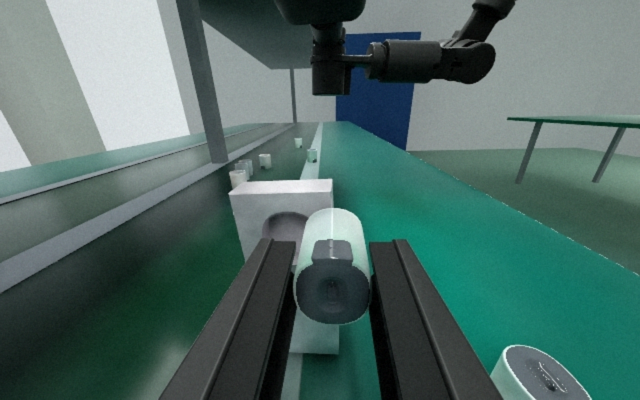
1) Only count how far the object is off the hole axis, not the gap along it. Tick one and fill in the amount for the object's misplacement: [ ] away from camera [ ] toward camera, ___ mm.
Toward camera, 7 mm
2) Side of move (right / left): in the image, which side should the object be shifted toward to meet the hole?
Left
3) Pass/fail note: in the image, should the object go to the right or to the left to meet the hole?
To the left
